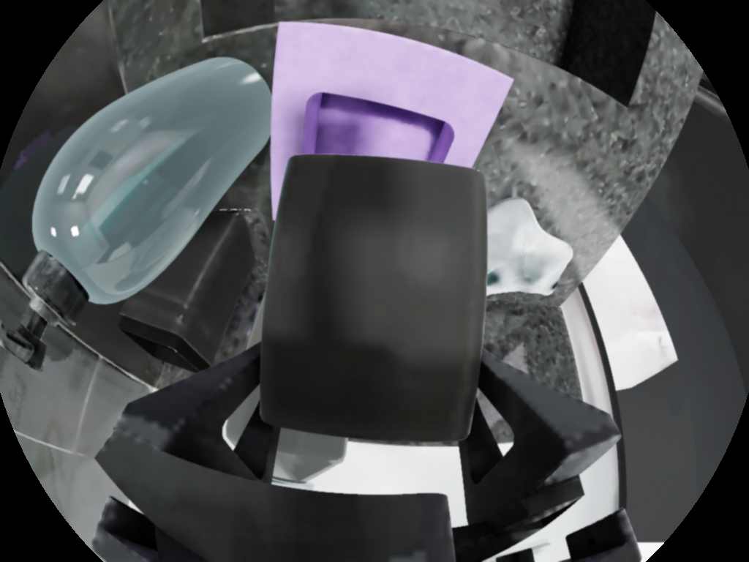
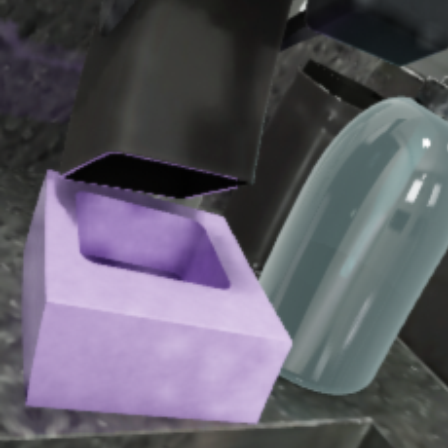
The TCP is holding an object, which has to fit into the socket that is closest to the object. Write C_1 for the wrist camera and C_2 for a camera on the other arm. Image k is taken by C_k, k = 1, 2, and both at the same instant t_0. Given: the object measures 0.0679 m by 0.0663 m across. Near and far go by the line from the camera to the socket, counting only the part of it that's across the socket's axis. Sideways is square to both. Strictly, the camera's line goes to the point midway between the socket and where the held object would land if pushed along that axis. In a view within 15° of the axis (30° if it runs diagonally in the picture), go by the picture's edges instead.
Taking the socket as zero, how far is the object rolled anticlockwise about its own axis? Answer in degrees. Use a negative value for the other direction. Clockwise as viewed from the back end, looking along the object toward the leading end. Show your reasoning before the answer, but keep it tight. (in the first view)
Across its leading end, its midline runs from x=305, y=193 to x=462, y=206
Matched to the socket, that would run from x=303, y=187 to x=457, y=210
So it's rolled about 10° anticlockwise
Answer: 10

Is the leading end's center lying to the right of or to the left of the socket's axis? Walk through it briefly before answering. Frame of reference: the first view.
Leading end at x=384, y=197, socket at x=368, y=166
Gap along the axis ≈ 25.2 mm
Pushed straight in, it lands at x=387, y=169
Its miss has a component of 18.9 px to the right
Scale that way ≈ 2.03 px/mm
Offset = 18.9 / 2.03 = 9.3 mm
Answer: Right

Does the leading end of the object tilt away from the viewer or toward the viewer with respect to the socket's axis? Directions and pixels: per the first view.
Toward
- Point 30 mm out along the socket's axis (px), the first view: x=360, y=200
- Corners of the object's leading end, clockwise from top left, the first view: x=282, y=153, x=491, y=170, x=443, y=228, x=320, y=217
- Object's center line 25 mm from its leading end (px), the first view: x=379, y=255
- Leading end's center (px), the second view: x=151, y=179
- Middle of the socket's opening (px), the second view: x=149, y=237
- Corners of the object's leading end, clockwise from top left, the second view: x=54, y=178, x=109, y=149, x=260, y=183, x=182, y=200
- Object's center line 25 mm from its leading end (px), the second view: x=163, y=119
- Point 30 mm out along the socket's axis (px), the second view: x=175, y=173
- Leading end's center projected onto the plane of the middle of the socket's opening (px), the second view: x=130, y=234

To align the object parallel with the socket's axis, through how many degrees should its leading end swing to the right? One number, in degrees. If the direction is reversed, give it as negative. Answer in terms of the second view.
-15

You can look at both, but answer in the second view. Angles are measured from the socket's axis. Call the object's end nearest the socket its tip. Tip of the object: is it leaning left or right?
Right.

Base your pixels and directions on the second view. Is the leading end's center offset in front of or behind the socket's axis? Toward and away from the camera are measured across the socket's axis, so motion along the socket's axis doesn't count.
In front

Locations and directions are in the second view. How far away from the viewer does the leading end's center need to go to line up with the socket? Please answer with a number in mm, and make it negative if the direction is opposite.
3.5
